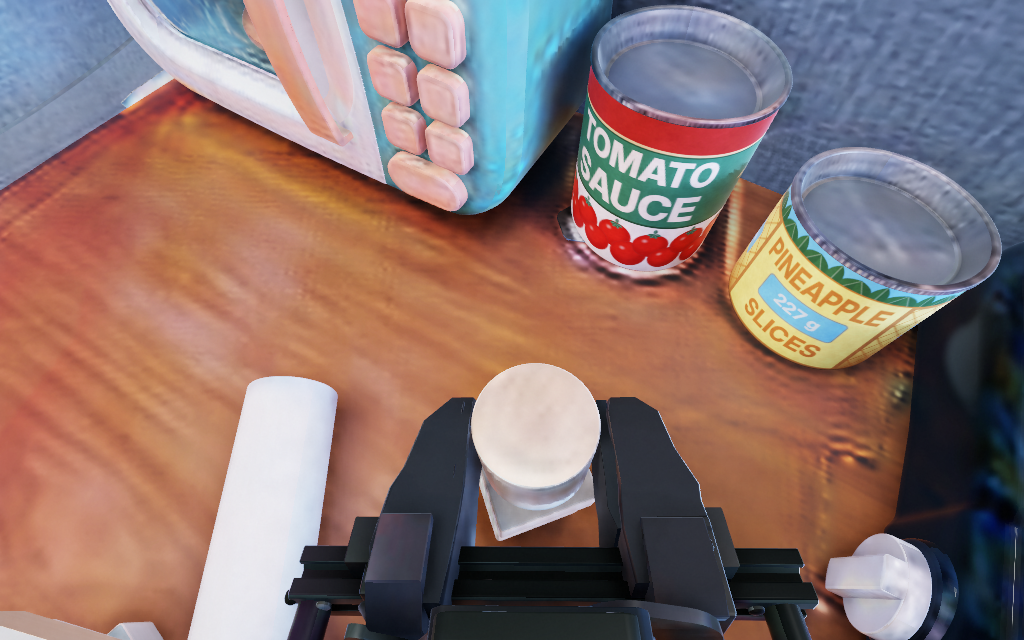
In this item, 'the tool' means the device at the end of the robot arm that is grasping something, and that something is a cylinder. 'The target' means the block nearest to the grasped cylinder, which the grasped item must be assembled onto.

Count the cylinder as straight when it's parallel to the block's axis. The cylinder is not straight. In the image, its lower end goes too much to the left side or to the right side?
right
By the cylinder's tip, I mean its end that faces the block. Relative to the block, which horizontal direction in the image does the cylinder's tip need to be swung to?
Left
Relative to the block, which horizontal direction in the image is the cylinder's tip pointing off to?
Right
